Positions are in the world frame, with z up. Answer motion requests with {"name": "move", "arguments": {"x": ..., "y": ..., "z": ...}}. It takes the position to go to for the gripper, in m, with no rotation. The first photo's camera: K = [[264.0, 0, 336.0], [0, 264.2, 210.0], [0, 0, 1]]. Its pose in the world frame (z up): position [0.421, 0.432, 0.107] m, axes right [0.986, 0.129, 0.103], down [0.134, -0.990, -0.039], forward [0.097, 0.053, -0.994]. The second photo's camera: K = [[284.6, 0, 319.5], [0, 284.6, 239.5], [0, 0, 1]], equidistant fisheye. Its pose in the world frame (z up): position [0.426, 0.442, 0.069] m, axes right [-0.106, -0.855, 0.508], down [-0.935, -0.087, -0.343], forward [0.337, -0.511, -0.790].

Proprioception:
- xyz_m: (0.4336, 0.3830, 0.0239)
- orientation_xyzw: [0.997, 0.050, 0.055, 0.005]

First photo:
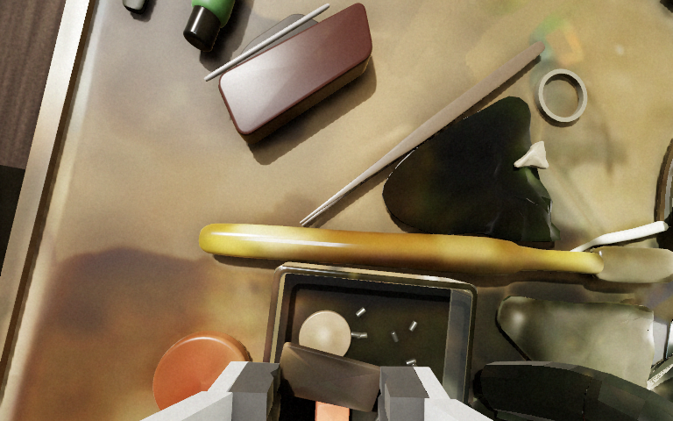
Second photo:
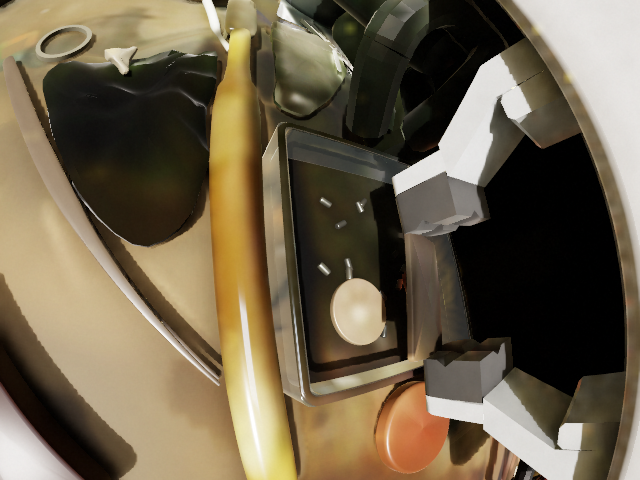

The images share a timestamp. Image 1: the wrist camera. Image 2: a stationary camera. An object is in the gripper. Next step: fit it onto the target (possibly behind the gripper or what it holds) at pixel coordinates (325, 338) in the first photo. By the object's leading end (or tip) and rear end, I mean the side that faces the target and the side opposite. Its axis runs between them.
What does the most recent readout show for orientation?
[0.997, 0.050, 0.055, 0.005]

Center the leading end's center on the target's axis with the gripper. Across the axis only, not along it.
{"name": "move", "arguments": {"x": 0.4333, "y": 0.3849, "z": 0.0239}}

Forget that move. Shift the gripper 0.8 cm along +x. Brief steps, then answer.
Now at (0.4336, 0.3830, 0.0239)
Move by (0.0080, 0.0000, 0.0000)
x: 0.4336 + 0.0080 = 0.4416
y: 0.3830 + 0.0000 = 0.3830
z: 0.0239 + 0.0000 = 0.0239
So: {"name": "move", "arguments": {"x": 0.4416, "y": 0.3830, "z": 0.0239}}
